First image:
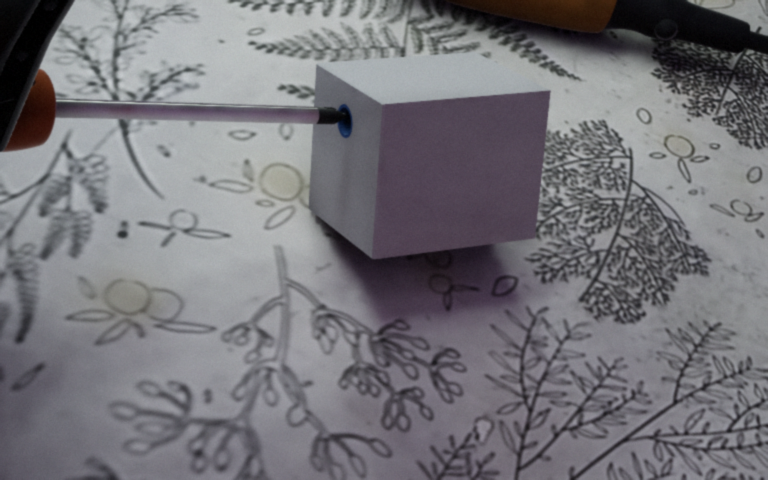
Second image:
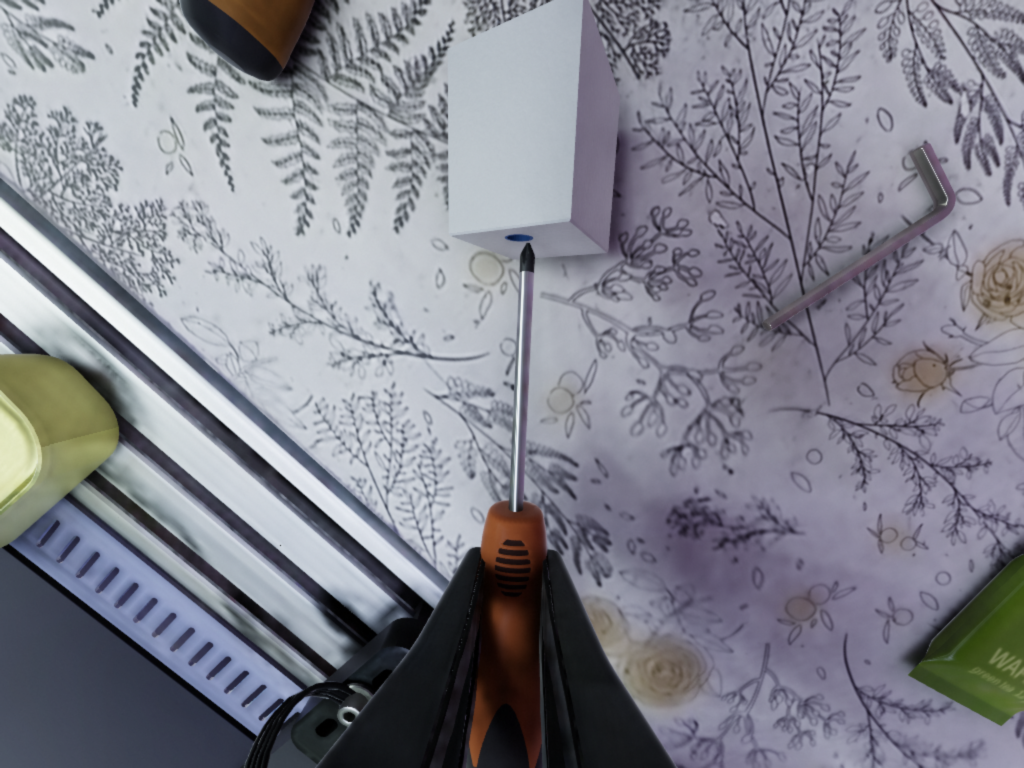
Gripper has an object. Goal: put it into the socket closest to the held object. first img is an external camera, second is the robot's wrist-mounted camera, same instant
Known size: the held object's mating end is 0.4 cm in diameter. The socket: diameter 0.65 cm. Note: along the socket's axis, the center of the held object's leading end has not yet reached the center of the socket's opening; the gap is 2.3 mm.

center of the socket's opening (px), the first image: [344, 121]
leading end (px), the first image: [344, 116]
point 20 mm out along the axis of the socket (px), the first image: [265, 128]
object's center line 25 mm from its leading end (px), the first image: [246, 113]
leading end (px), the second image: [528, 243]
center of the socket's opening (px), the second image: [518, 238]
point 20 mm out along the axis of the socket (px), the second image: [516, 312]
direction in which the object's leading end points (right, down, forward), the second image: [0.05, -1.00, -0.06]
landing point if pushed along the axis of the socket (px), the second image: [528, 234]
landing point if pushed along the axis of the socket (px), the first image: [353, 115]

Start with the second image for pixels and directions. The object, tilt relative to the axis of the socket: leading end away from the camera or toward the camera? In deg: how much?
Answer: away, 7°

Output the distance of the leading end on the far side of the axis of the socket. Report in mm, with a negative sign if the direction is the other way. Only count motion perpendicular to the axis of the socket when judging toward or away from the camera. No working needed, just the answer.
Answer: -4

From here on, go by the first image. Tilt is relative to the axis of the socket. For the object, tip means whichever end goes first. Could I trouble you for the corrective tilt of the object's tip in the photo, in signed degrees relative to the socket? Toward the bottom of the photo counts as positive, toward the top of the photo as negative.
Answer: -6°

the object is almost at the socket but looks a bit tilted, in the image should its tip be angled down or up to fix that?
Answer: its tip should be angled up.
